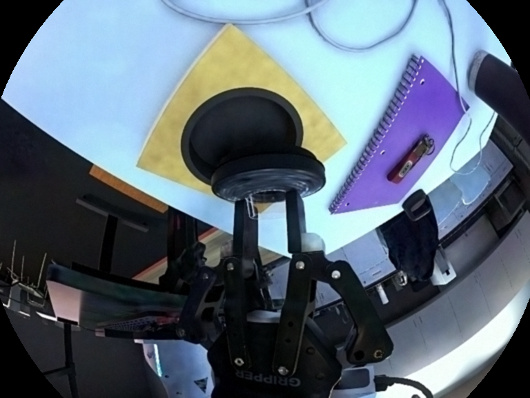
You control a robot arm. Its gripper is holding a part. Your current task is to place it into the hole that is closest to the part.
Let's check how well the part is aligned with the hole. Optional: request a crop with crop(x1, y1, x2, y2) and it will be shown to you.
crop(140, 80, 350, 290)
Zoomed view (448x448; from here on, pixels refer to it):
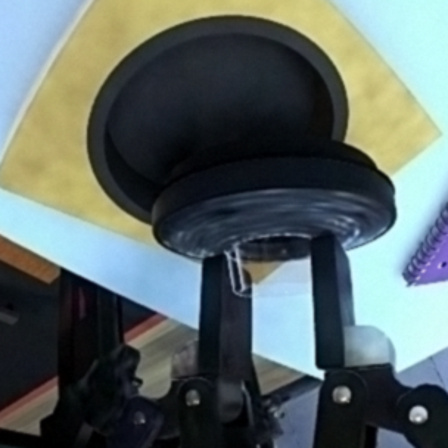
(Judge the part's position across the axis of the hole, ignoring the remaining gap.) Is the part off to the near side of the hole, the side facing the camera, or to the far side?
far
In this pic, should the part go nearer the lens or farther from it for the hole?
Nearer
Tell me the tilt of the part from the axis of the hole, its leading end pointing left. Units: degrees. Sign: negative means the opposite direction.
-14
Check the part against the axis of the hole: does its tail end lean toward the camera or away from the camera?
Away
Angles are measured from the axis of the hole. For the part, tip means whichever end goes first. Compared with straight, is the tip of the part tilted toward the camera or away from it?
The tip is tilted 21° toward the camera.
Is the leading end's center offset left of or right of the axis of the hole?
Right
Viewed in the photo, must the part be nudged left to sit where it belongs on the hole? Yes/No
Yes
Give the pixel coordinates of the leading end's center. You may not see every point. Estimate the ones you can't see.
(272,189)
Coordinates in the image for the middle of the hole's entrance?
(222,143)
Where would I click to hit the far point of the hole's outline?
(251,216)
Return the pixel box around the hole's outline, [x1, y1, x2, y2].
[103, 33, 333, 224]
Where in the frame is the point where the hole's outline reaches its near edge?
(183,41)
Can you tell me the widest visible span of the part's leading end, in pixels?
213 px
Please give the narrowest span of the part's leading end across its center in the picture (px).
88 px
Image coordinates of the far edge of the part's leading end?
(288,221)
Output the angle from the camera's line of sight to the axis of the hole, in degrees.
37°
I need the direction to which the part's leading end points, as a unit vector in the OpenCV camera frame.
[-0.06, -0.97, 0.25]
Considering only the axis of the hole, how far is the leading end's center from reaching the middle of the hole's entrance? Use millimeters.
15.8 mm
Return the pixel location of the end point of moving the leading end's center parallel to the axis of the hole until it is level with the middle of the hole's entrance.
(260,159)
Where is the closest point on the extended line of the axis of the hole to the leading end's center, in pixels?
(231,173)
